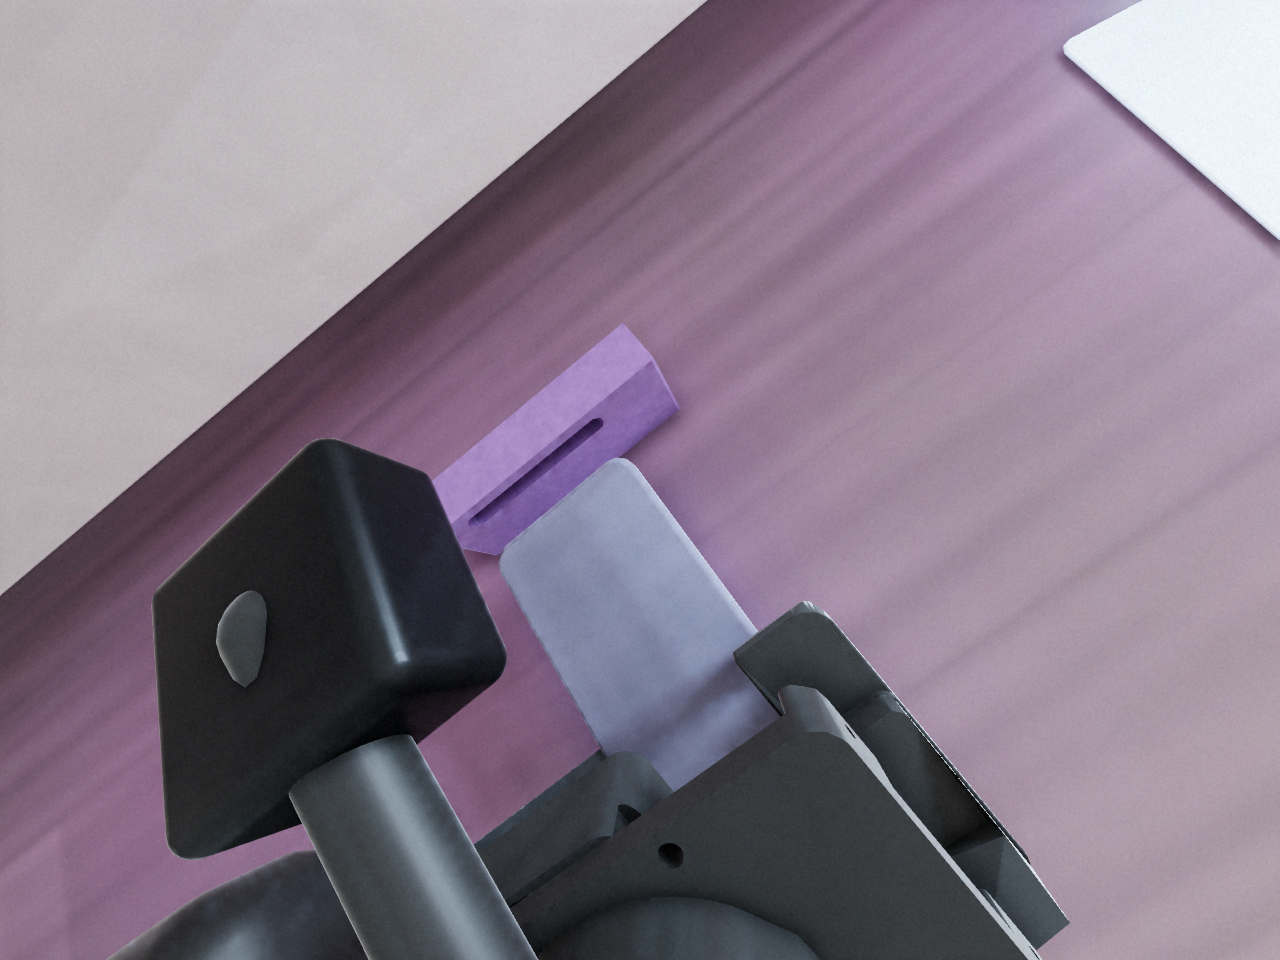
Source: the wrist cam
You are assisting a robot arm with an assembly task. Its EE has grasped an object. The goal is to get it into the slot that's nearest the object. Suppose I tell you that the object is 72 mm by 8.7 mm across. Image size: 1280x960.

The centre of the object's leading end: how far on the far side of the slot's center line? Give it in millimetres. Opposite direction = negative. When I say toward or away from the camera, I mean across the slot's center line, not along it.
-0.1

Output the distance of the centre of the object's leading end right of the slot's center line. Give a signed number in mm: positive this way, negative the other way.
0.3

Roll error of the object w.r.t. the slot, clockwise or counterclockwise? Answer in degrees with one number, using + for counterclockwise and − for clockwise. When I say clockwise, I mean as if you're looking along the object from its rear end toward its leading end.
4.6

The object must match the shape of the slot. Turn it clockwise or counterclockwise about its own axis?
Clockwise

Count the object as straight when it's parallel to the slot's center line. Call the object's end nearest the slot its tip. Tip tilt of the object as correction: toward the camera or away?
As correction, the tip should be tilted 4.2° away from the camera.

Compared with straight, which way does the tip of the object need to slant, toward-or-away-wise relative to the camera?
Away from the camera
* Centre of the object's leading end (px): (557, 505)
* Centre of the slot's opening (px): (535, 473)
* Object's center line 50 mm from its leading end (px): (623, 607)
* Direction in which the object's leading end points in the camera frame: [-0.56, -0.76, 0.32]
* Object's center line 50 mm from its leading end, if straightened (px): (622, 606)
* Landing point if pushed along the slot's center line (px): (536, 473)
